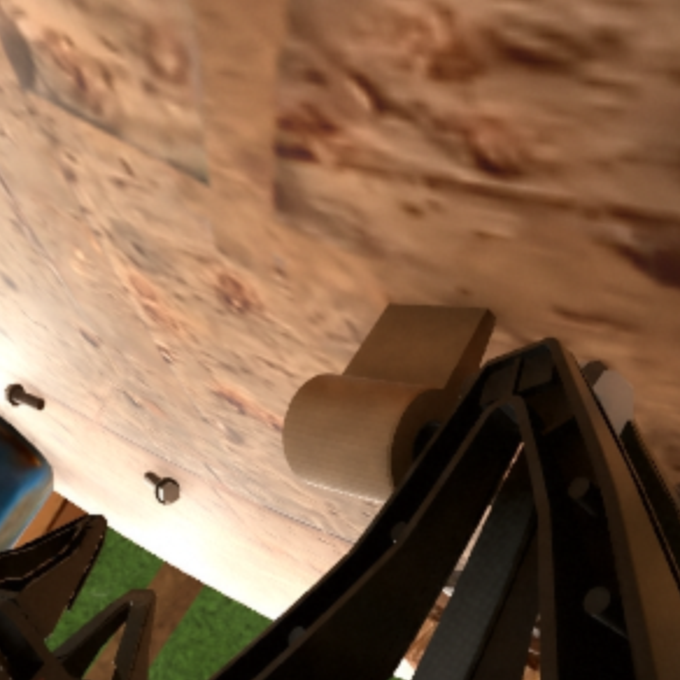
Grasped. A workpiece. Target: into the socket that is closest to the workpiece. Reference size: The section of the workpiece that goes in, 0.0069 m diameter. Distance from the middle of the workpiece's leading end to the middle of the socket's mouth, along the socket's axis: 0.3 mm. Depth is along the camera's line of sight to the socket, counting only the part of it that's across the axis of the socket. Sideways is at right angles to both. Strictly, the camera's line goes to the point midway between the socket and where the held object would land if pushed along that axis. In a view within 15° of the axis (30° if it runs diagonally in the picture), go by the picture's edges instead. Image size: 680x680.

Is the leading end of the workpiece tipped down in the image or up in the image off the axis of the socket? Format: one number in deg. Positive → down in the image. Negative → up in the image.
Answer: -1
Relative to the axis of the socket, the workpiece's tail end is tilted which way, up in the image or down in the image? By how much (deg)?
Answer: Down, 1 deg
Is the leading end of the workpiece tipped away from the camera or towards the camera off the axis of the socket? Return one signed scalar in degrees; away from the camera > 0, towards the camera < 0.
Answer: +5
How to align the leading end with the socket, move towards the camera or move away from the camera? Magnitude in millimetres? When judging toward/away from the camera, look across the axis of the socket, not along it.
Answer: Towards, 8.1 mm
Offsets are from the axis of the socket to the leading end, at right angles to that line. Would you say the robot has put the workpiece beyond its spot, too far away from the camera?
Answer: Yes
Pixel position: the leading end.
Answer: [470, 393]
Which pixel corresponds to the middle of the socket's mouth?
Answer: [430, 450]
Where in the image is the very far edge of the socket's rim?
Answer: [446, 451]
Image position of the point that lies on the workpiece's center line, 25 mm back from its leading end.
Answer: [612, 408]
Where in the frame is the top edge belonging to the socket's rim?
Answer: [435, 422]
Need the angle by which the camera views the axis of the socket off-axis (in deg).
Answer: 55 deg
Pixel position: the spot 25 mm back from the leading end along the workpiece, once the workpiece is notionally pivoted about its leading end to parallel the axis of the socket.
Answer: [618, 406]
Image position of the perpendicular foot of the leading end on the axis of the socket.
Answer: [432, 450]
